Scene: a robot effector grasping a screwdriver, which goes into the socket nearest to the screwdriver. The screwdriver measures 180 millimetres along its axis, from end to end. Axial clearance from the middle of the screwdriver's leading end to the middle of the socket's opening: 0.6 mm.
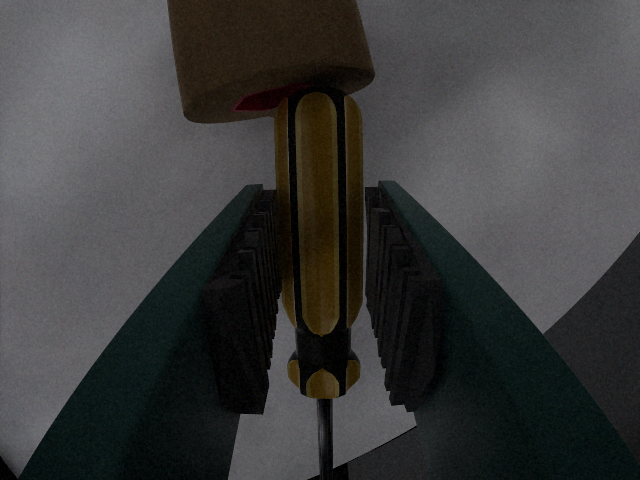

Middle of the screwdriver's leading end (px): [317, 87]
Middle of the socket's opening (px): [280, 98]
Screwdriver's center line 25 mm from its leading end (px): [319, 190]
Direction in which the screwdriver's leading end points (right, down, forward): [-0.02, -0.97, -0.22]
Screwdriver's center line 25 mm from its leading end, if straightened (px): [338, 188]
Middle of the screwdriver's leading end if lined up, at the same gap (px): [280, 100]
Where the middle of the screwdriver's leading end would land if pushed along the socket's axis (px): [316, 84]

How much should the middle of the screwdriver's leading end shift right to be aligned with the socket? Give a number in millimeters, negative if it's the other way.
-9.5

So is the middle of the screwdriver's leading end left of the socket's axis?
No

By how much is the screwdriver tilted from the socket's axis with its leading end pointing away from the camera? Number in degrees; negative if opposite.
+1

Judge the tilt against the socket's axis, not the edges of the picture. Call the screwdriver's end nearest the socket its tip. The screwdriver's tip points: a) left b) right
b

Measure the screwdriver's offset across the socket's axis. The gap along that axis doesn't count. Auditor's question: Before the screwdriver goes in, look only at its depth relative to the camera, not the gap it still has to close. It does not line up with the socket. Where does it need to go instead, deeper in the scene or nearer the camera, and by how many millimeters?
Deeper in the scene, 6.8 mm

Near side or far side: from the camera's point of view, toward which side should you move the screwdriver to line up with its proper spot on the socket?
Far side
